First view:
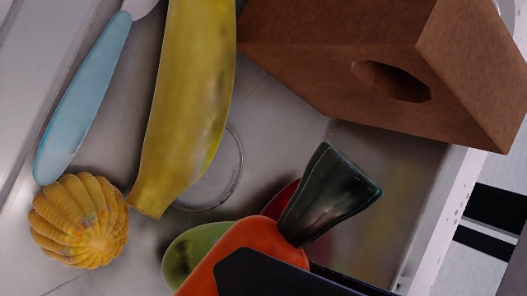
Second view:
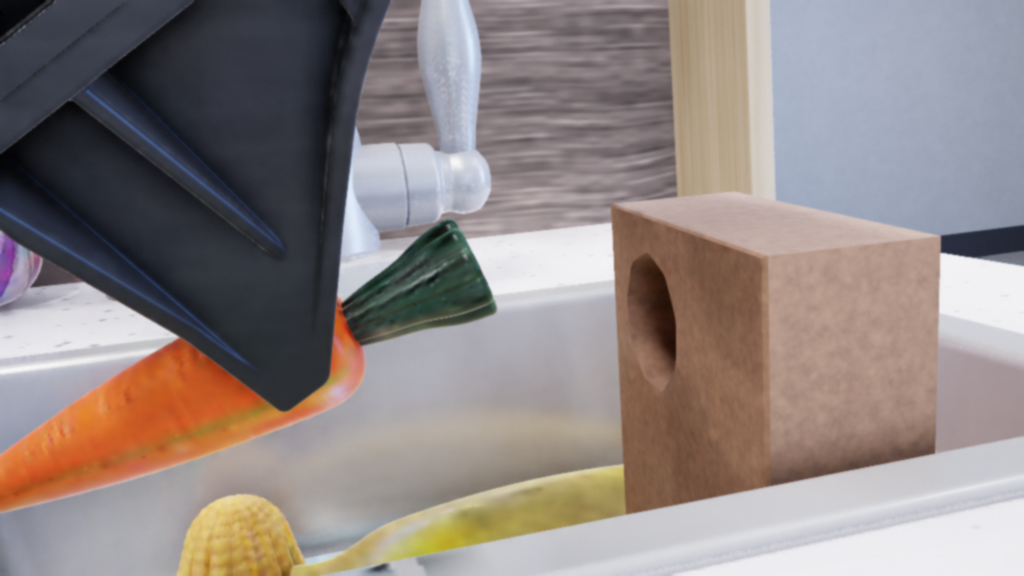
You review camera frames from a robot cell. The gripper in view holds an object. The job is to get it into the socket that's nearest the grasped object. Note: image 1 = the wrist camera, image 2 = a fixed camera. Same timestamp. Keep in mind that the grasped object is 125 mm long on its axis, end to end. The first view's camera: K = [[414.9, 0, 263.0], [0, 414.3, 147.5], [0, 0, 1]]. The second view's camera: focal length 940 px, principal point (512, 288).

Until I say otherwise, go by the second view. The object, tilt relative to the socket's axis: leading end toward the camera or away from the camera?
Toward

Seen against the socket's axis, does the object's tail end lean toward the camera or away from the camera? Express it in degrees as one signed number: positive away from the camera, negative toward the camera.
10
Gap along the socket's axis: 33.8 mm
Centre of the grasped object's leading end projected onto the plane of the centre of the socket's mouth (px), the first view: (404, 63)
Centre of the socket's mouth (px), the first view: (389, 82)
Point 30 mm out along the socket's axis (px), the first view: (352, 159)
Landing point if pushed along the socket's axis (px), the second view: (625, 246)
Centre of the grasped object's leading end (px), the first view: (356, 163)

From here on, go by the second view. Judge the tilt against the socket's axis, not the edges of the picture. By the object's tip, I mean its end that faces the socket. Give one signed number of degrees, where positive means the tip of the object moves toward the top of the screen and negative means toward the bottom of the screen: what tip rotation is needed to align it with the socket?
-18

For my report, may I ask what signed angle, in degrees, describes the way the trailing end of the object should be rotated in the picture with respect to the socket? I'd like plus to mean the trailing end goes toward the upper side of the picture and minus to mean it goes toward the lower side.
+18°
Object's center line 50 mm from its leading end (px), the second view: (268, 361)

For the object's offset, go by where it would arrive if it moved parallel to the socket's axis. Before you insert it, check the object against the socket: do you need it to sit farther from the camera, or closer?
Closer
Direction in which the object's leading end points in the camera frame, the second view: [0.90, -0.42, 0.03]
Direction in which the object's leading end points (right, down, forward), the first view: [0.68, -0.72, -0.14]
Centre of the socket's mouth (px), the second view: (650, 321)
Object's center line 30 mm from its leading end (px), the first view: (285, 234)
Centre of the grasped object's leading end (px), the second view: (477, 262)
